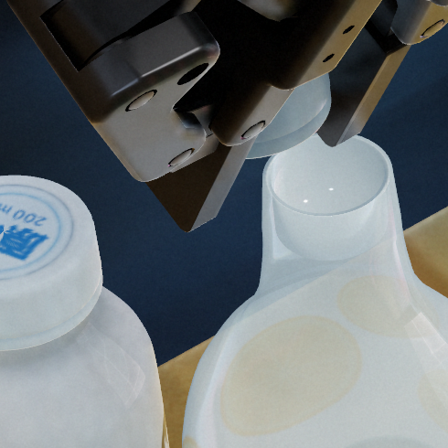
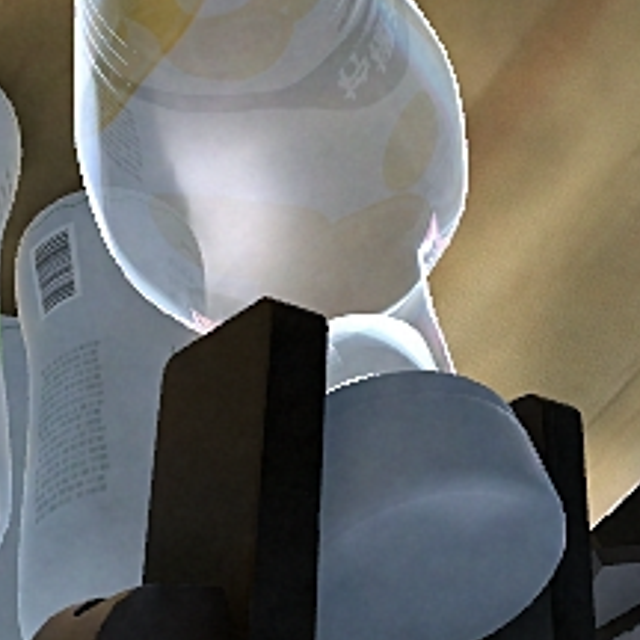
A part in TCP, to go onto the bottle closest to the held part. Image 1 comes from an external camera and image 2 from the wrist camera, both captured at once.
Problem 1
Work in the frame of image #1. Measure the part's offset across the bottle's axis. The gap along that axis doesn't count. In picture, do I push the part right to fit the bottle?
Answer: Yes
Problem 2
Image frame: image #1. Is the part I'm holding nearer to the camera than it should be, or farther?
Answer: It's farther than it should be.
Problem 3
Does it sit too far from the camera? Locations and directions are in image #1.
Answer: Yes.
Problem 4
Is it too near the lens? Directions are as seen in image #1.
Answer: No
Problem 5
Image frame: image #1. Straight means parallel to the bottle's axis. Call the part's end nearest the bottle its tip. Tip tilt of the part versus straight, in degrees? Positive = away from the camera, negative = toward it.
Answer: -2°
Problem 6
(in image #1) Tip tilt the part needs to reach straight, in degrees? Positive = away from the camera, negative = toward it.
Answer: +2°
